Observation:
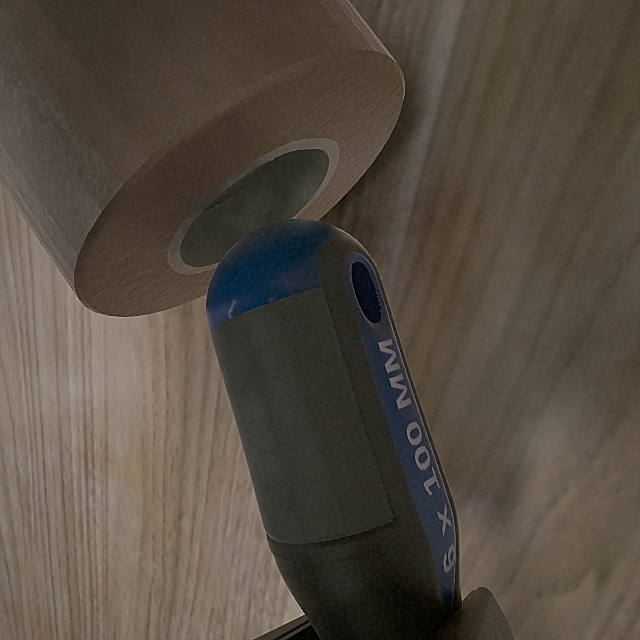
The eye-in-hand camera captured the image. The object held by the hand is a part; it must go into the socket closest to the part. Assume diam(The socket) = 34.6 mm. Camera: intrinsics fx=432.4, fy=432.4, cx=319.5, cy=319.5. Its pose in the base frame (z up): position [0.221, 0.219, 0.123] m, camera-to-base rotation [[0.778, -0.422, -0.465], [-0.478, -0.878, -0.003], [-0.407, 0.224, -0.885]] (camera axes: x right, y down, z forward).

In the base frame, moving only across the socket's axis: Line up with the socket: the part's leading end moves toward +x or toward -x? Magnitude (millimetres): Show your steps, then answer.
Move to the right ≈ -0.3 mm, along [0.89, 0.13, -0.43]
Move further from the camera ≈ 0.4 mm, along [-0.43, -0.06, -0.90]
x: -0.3 × 0.89 + 0.4 × -0.43 = -0.4 mm
Answer: -x, 0.4 mm
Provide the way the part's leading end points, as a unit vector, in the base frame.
[0.12, 0.97, -0.19]
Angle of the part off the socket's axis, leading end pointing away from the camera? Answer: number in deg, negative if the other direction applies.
4
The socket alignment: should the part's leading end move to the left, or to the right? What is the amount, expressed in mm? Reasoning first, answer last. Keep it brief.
Leading end at [273, 232], socket at [257, 213]
Gap along the axis ≈ 5.1 mm
Pushed straight in, it lands at [258, 211]
Its miss has a component of 1.6 px to the right
Scale that way ≈ 5.09 px/mm
Offset = 1.6 / 5.09 = 0.3 mm
Answer: Left, 0.3 mm
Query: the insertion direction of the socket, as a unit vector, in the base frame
[-0.14, 0.99, 0.00]
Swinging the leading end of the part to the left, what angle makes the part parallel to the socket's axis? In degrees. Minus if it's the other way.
18
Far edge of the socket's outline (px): [273, 233]
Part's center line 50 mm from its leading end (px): [351, 486]
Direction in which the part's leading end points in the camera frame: [-0.29, -0.95, 0.11]
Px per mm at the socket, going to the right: 5.1
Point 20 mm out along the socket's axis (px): [317, 294]
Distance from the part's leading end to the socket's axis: 0.5 mm
